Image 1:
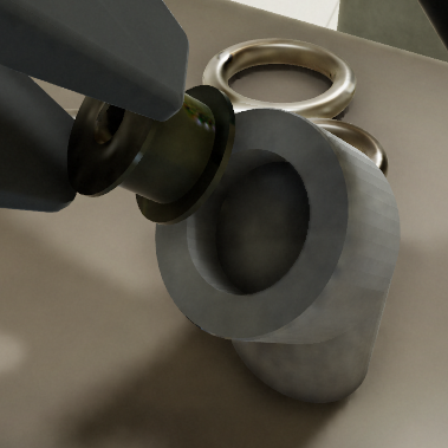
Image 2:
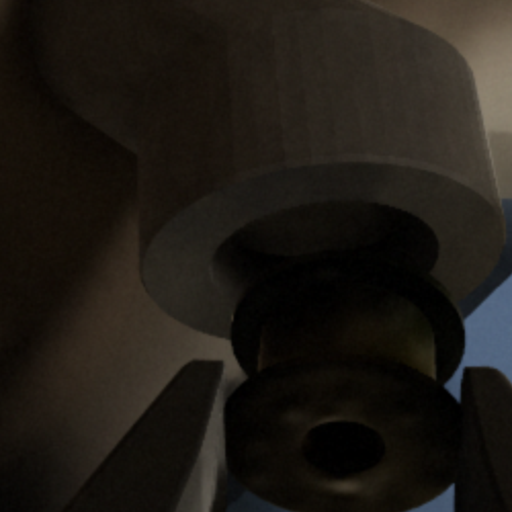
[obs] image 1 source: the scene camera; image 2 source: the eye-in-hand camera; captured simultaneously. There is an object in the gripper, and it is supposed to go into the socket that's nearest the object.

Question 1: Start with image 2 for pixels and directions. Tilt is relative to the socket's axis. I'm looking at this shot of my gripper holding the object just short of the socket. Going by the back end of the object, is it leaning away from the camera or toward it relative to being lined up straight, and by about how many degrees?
Toward the camera, 15°
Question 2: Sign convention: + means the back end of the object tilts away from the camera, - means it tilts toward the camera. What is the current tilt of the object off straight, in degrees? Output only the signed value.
-15
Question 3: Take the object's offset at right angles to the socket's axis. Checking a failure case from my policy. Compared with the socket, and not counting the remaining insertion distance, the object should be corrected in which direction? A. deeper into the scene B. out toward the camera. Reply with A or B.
A
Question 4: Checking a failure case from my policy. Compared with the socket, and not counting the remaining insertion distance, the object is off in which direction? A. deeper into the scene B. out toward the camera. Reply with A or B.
B
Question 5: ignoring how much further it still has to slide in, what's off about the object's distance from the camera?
it's too close
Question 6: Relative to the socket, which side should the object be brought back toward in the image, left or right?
Left
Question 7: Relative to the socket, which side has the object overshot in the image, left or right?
Right
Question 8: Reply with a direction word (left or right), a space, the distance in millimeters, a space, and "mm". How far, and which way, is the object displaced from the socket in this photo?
right 1.4 mm
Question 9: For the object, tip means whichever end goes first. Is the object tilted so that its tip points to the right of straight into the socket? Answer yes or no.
yes
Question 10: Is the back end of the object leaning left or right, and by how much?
Left, 7°
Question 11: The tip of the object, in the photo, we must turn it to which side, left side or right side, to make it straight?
left
